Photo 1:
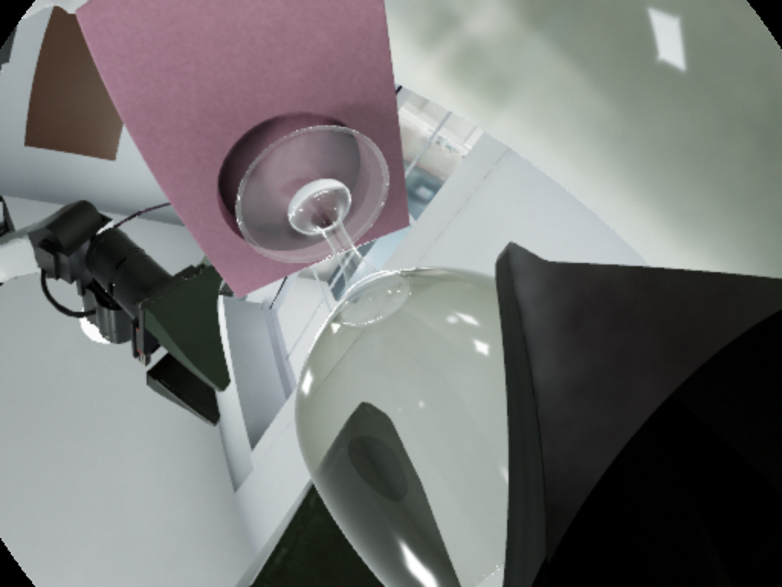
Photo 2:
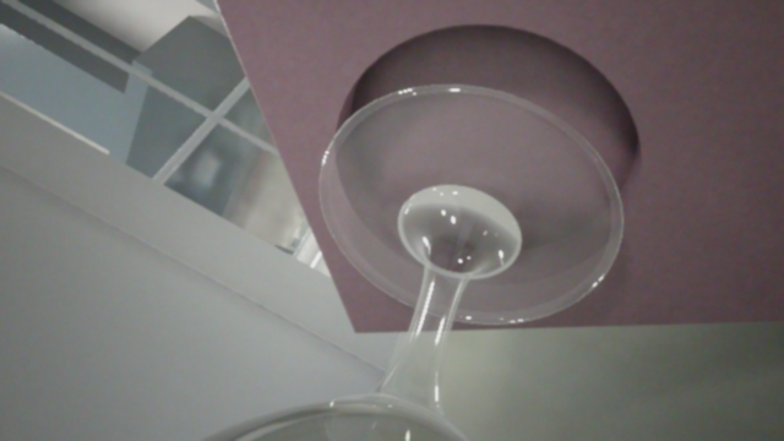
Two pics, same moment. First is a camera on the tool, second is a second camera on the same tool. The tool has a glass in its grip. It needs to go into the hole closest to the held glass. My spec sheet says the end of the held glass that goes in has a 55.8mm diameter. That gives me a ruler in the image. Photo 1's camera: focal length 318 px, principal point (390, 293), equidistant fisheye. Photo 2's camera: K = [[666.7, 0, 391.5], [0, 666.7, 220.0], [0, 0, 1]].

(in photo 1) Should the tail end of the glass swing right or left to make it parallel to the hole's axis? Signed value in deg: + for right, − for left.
-3

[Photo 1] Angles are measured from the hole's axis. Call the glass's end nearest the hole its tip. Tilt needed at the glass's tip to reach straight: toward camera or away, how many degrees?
Away, 3°

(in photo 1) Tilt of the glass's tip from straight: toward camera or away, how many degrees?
Toward, 3°

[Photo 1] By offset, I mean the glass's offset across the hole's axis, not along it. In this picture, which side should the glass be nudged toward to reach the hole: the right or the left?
It should be nudged toward the left.

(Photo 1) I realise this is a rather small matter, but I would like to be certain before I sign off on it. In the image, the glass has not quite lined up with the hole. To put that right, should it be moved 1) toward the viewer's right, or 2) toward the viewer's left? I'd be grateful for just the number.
2

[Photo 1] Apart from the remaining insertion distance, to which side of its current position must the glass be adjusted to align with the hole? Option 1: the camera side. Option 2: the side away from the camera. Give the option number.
1

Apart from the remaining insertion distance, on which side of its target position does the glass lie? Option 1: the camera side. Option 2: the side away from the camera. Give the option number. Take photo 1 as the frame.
2
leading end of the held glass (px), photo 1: (315, 200)
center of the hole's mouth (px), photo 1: (296, 188)
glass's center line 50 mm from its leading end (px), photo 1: (378, 307)
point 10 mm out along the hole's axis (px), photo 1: (301, 202)
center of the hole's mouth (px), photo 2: (480, 171)
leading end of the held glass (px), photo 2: (463, 215)
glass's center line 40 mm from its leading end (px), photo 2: (411, 395)
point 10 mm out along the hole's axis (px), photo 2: (473, 202)
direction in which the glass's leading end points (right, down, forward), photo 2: [0.27, -0.64, 0.72]
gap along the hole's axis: 7 mm
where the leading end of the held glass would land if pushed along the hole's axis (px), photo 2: (469, 194)
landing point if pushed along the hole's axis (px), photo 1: (311, 190)
